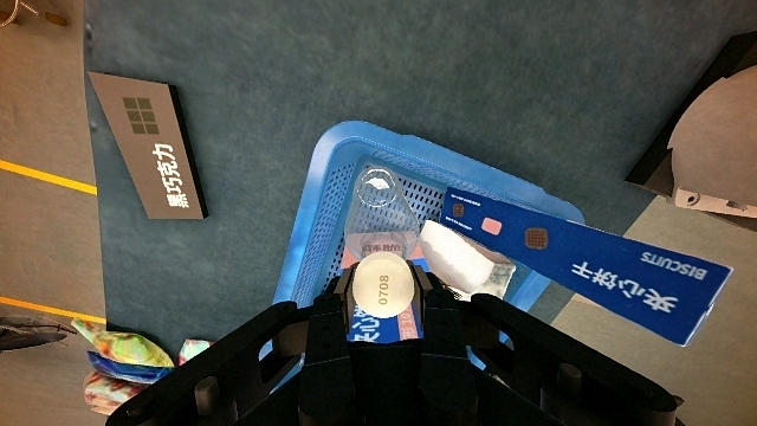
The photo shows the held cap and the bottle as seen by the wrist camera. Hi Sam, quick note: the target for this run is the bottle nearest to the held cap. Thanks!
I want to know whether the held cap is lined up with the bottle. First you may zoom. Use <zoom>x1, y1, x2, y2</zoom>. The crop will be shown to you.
<zoom>310, 220, 430, 340</zoom>
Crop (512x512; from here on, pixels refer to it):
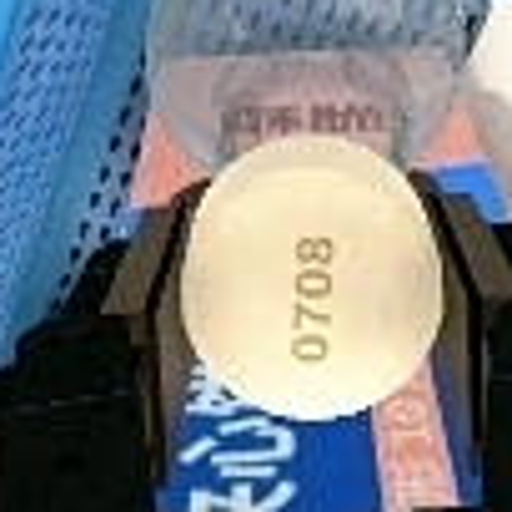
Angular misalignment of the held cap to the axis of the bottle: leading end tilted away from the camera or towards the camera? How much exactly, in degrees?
away, 13°
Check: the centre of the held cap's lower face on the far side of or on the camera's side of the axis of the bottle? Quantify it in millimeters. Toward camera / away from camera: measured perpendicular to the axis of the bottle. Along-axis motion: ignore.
far side, 9.6 mm
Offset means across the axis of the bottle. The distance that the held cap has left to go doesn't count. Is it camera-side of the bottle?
No.
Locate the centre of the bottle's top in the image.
x=315, y=165
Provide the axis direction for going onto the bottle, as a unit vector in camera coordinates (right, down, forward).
[-0.03, -0.37, 0.93]
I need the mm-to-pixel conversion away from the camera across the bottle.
5.6
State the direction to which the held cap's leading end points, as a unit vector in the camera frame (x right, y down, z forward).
[0.00, -0.16, 0.99]
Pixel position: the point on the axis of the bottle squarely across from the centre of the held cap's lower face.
x=318, y=191
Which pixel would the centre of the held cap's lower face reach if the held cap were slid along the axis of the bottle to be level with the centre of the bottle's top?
x=308, y=219
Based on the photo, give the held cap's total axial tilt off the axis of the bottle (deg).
13°
